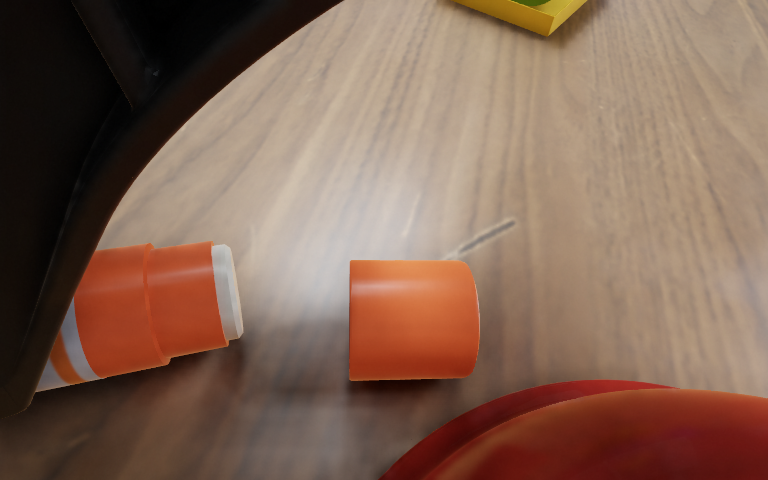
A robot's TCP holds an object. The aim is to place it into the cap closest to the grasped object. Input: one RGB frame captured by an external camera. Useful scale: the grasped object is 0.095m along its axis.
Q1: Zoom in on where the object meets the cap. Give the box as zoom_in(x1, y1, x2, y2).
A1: zoom_in(0, 70, 410, 480)
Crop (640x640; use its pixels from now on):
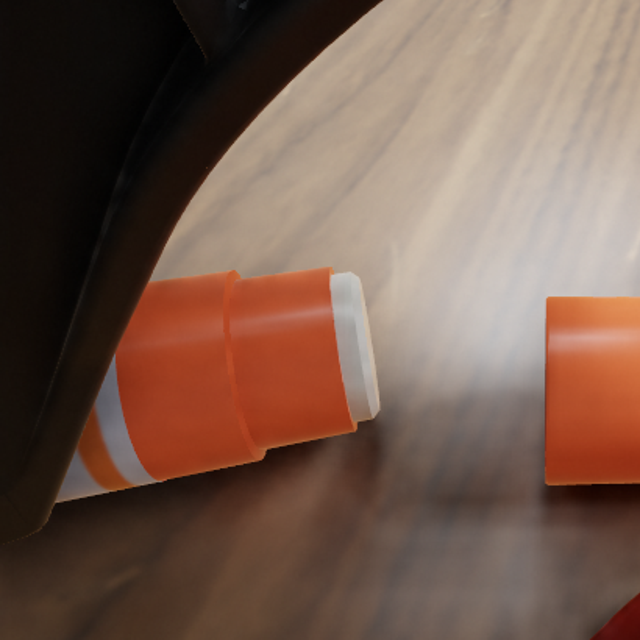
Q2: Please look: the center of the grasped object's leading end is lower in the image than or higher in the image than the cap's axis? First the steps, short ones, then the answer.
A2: Leading end at (369, 343), cap at (545, 389)
Gap along the axis ≈ 24.8 mm
Pushed straight in, it lands at (545, 342)
Its miss has a component of 46.2 px up in the image
Scale that way ≈ 7.08 px/mm
Offset = 46.2 / 7.08 = 6.5 mm
Final answer: Higher
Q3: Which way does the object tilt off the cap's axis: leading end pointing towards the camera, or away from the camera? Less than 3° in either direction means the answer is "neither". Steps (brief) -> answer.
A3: If it were straight, the object would be seen about 103° from end-on
It's seen about 92° from end-on
Its back end leans 103 - 92 = 11° towards the camera, so its leading end points away from the camera
Final answer: Away
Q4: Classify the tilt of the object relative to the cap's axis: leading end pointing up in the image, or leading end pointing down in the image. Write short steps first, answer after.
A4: Leading end at (369, 343)
30 mm back along its center line: (132, 384)
If it were straight, that would be at (148, 344)
The difference has a component of 39.5 px down in the image
At about 7.52 px/mm, that's 39.5 / 7.52 = 5.3 mm
Its back end leans asin(5.3 / 30) = 10° that way, so its leading end points up in the image
Final answer: Up
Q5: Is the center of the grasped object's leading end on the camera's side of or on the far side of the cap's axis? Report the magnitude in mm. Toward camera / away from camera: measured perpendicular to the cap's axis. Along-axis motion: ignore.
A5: Unclear from this view: probably between 18.0 mm to the camera's side and 12.0 mm to the far side. A closer look or another angle would help.
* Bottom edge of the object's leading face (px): (380, 417)
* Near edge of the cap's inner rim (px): (546, 391)
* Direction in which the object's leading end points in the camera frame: [0.95, -0.15, 0.27]
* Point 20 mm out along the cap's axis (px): (401, 390)
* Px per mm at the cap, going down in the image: 7.2
